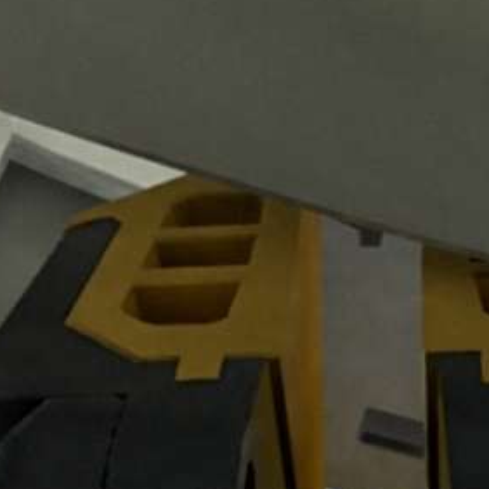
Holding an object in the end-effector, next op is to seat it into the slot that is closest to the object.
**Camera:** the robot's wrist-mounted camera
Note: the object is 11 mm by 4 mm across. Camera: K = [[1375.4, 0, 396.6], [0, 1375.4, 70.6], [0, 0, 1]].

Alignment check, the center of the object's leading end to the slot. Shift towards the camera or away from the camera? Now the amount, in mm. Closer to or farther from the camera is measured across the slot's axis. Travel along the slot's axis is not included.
19.1 mm towards
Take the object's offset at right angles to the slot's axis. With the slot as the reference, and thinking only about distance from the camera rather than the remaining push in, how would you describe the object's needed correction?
Closer to the camera
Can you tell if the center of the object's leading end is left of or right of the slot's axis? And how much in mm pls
7.4 mm left
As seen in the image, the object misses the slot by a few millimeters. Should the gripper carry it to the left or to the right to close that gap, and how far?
To the right, 7.4 mm
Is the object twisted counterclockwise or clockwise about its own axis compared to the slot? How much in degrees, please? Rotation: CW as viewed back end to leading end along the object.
16° counterclockwise
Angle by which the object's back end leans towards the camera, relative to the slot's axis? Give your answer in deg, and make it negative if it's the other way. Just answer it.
-7
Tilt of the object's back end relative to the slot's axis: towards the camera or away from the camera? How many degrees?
7° away
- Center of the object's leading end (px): [369, 235]
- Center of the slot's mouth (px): [400, 434]
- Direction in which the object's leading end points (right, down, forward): [-0.04, 0.59, 0.81]
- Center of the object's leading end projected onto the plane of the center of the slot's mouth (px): [365, 307]
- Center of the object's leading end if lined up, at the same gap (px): [409, 376]
